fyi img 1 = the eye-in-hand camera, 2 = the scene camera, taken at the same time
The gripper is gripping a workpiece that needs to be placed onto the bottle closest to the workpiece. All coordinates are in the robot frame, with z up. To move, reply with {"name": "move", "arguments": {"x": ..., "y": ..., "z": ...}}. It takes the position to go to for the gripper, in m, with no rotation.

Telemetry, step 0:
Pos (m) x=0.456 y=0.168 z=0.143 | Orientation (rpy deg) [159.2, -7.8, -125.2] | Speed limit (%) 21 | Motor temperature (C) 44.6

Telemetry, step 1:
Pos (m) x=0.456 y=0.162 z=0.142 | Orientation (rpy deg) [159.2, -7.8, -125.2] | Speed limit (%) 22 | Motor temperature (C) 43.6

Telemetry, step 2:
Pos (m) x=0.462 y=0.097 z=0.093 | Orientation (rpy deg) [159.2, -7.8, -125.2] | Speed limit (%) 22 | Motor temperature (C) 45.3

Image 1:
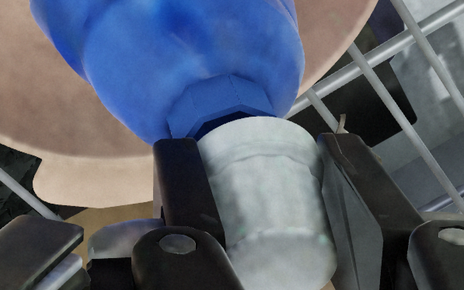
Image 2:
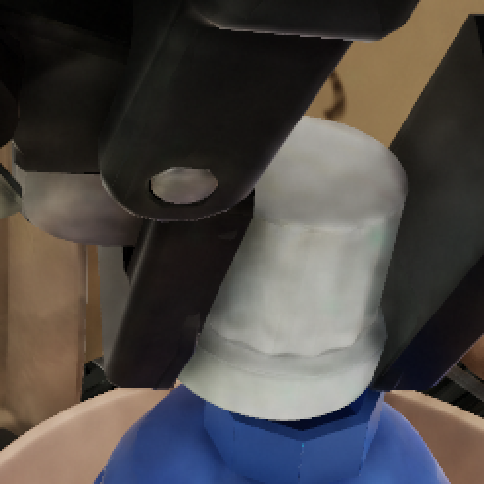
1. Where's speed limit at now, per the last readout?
22%
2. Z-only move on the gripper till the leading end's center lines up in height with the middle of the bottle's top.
{"name": "move", "arguments": {"x": 0.462, "y": 0.097, "z": 0.091}}
